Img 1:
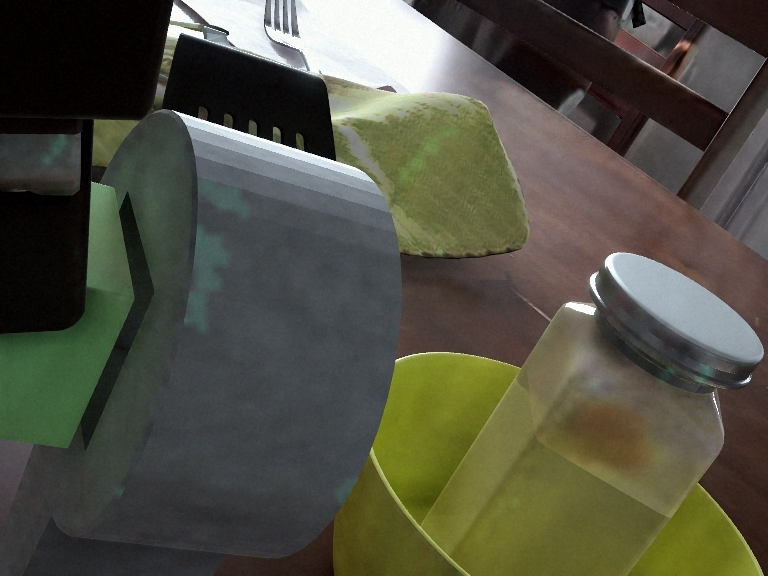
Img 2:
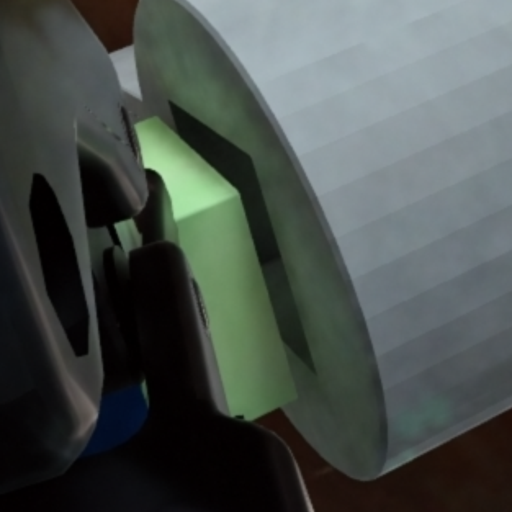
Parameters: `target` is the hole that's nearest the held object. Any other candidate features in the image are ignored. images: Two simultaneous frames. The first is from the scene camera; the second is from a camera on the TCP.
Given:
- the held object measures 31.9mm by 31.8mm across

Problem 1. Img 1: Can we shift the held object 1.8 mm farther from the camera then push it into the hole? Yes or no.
No. Roll the held object 4° counterclockwise, as seen from its tail end. Then make that move, and push it straight in.

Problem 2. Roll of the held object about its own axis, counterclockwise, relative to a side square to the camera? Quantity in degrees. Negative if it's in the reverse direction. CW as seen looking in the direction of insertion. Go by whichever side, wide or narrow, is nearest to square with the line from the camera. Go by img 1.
-36
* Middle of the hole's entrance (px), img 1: (107, 316)
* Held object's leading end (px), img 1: (91, 314)
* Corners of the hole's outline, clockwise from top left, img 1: (127, 189), (154, 291), (85, 452), (68, 337)
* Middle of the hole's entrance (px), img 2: (236, 226)
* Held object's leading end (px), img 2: (222, 246)
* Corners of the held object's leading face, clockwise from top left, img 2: (155, 114), (238, 190), (299, 399), (209, 289)
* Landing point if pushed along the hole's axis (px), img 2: (241, 238)
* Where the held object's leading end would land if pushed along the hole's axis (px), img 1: (109, 318)

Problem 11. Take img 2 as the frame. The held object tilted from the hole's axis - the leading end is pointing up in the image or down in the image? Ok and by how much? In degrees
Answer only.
0°
